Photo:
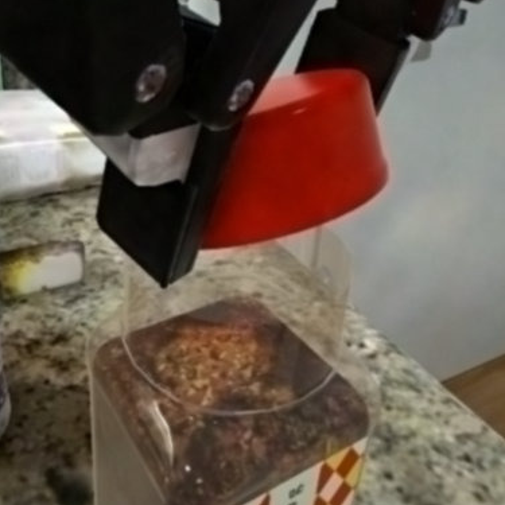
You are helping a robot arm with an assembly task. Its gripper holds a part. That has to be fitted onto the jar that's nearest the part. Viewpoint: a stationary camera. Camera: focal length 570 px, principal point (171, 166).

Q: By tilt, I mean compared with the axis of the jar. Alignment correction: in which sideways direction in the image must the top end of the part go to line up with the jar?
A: Right

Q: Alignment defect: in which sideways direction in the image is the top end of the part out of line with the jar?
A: Left

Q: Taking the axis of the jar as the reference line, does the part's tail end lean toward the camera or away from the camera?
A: Away

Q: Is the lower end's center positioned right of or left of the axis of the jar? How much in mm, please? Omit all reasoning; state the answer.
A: 3.3 mm right

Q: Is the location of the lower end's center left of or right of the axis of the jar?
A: Right

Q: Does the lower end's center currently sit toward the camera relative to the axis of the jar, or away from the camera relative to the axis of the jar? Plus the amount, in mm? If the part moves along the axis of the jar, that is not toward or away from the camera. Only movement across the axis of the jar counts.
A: 4.4 mm away

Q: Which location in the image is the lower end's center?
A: (254, 196)

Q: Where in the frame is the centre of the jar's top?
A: (235, 249)

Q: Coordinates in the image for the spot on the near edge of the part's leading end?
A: (244, 246)

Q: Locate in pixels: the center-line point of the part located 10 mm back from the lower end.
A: (244, 153)

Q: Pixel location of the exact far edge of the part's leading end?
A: (261, 163)

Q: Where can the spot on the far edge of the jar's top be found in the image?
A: (240, 196)

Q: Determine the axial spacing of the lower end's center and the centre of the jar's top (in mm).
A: 11.4

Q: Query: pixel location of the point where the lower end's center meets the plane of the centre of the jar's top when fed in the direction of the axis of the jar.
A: (251, 239)

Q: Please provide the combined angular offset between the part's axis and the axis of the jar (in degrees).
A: 20.0
